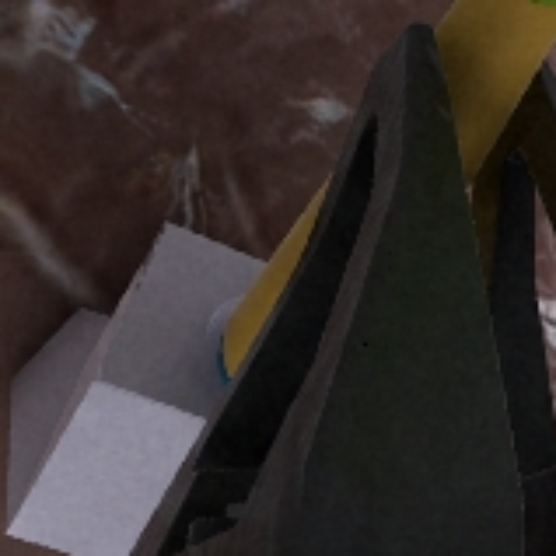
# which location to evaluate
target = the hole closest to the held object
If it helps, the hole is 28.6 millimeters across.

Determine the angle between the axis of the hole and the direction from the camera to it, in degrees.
43.1 degrees

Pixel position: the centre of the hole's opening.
(271, 350)

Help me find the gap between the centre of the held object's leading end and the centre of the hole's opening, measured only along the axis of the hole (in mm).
7.2 mm

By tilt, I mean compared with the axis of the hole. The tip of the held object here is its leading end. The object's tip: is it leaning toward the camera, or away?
away

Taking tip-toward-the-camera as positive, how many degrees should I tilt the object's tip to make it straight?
7.3 degrees

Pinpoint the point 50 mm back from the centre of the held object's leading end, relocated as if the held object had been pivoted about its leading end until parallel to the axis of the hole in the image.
(401, 192)

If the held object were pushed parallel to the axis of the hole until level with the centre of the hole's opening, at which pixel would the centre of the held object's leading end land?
(267, 386)

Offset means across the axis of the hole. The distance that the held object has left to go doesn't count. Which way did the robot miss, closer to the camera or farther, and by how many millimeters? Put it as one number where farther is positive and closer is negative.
-8.1 mm

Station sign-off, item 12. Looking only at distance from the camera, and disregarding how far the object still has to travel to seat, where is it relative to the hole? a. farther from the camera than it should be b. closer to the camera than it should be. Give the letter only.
b

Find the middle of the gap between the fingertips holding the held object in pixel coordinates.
(461, 57)

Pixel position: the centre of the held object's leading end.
(282, 364)
